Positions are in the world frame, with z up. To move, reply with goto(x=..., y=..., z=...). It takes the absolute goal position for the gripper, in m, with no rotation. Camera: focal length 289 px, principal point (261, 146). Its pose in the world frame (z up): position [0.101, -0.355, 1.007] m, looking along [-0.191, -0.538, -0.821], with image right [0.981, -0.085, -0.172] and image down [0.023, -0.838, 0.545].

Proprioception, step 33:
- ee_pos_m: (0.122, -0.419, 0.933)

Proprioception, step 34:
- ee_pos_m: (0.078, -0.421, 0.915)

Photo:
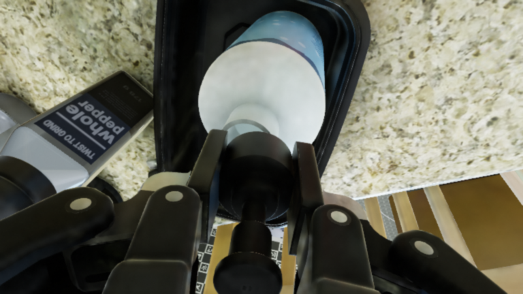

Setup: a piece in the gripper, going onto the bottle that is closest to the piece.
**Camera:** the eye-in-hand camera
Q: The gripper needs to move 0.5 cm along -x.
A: goto(x=0.073, y=-0.421, z=0.915)
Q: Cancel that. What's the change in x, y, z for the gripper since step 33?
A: (-0.044, -0.002, -0.018)
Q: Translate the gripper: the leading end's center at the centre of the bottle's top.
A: goto(x=0.072, y=-0.418, z=0.906)
